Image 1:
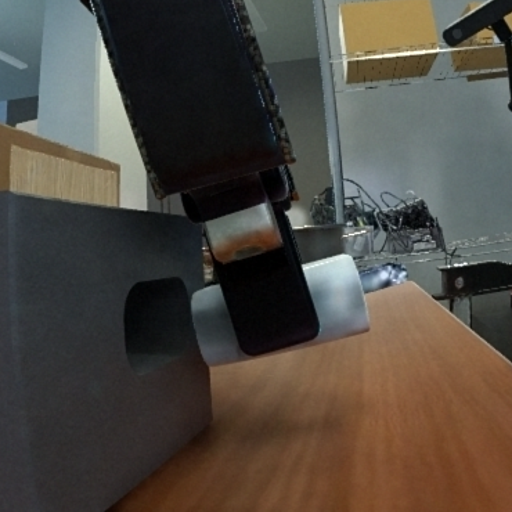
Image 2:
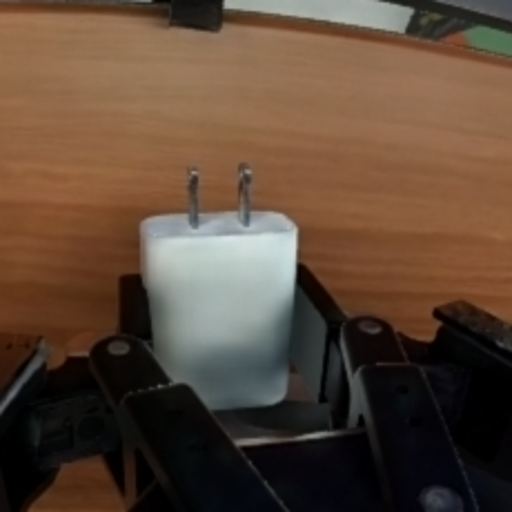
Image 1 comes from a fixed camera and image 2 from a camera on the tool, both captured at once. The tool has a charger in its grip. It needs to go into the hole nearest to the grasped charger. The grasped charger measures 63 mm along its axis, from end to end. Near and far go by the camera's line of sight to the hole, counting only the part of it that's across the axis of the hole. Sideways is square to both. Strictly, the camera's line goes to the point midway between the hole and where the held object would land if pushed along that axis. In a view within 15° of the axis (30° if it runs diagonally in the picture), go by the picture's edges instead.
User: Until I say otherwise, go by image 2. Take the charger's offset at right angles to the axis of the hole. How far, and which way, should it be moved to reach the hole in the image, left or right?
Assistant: 24.5 mm right
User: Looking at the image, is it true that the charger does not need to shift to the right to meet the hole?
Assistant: No
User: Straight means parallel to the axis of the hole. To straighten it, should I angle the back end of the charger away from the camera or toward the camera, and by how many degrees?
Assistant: Away from the camera, 12.8 degrees
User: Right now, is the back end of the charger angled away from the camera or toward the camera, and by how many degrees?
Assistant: Toward the camera, 12.8 degrees
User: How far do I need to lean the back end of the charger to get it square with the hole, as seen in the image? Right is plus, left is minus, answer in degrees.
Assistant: 6.3°
